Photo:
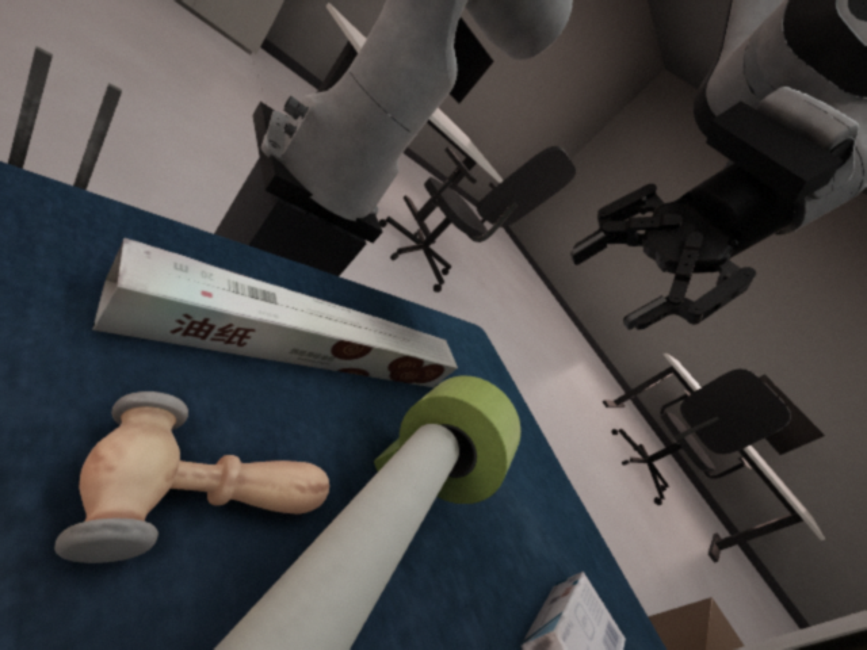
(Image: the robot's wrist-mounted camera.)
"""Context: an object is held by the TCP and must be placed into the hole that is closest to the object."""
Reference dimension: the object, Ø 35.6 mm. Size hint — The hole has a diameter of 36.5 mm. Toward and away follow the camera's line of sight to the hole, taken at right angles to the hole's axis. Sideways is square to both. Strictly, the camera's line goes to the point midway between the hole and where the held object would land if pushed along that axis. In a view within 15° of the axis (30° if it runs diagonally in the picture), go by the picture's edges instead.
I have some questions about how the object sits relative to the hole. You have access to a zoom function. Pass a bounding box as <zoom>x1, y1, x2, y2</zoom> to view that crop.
<zoom>320, 380, 510, 570</zoom>
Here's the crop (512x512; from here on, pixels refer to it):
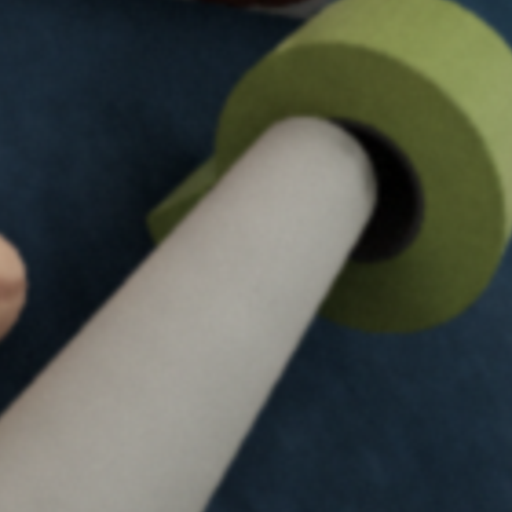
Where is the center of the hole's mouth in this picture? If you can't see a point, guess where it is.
[350, 190]
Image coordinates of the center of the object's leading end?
[311, 180]
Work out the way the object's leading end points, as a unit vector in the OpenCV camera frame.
[0.32, -0.13, 0.94]
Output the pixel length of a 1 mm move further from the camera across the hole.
3.1
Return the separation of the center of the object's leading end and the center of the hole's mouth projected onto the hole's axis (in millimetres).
3.1 mm
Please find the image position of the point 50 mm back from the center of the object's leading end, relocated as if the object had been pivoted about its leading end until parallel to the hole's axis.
[222, 286]
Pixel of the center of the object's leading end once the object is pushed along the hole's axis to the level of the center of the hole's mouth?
[316, 175]
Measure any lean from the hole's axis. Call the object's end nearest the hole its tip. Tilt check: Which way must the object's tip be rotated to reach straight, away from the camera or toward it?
The tip must be rotated 5° toward the camera.
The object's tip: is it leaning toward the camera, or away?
away
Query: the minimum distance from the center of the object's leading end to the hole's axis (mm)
10.2 mm
